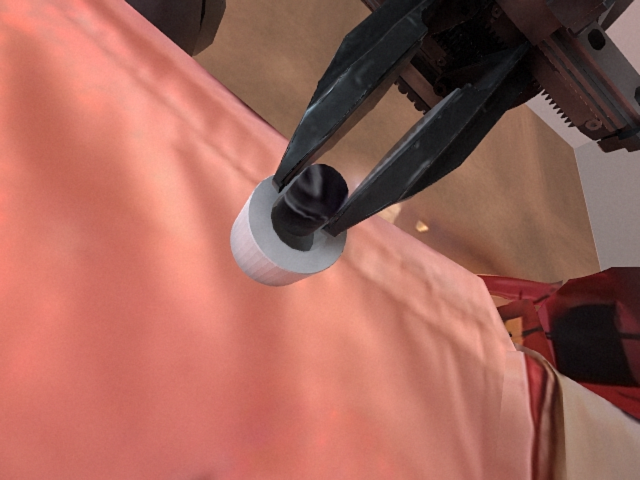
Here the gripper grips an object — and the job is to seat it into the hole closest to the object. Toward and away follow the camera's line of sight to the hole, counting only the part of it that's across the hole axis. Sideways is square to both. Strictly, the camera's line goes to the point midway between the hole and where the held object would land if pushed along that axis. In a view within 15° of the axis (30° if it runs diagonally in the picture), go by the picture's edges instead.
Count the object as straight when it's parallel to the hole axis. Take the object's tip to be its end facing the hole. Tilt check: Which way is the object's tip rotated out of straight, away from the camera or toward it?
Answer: The tip is rotated 3° toward the camera.
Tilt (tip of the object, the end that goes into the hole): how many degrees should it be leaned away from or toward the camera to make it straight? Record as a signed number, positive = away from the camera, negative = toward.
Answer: 3°
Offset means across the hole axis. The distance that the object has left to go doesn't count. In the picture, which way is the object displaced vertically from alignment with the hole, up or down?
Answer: Up
